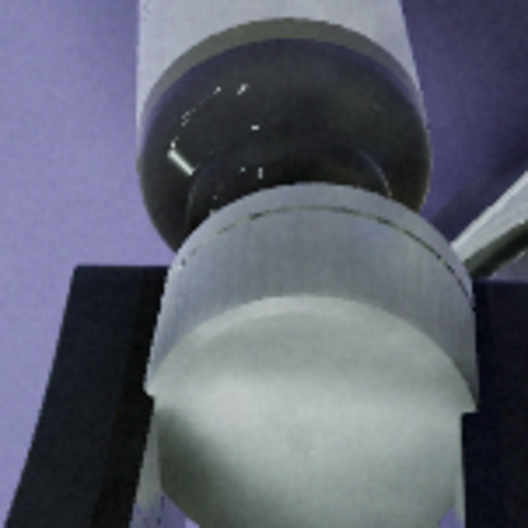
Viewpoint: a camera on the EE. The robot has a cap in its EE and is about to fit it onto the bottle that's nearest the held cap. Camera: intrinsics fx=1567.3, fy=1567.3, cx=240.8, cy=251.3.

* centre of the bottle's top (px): (293, 250)
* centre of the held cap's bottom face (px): (317, 319)
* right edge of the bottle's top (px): (398, 238)
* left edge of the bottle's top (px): (189, 262)
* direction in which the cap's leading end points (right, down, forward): [0.08, -0.51, 0.86]
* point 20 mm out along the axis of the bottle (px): (314, 442)
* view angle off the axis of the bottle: 40.2 deg
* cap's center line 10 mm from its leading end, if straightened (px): (330, 425)
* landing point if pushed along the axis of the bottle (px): (304, 205)

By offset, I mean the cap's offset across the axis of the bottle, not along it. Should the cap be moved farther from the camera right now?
Yes

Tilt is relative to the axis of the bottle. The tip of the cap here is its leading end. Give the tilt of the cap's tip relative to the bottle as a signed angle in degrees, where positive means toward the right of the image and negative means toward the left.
+6.2°

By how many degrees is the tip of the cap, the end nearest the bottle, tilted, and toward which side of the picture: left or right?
6.2° to the right

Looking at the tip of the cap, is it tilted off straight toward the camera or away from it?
Away

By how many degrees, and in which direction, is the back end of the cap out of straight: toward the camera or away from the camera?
9.9°, toward the camera
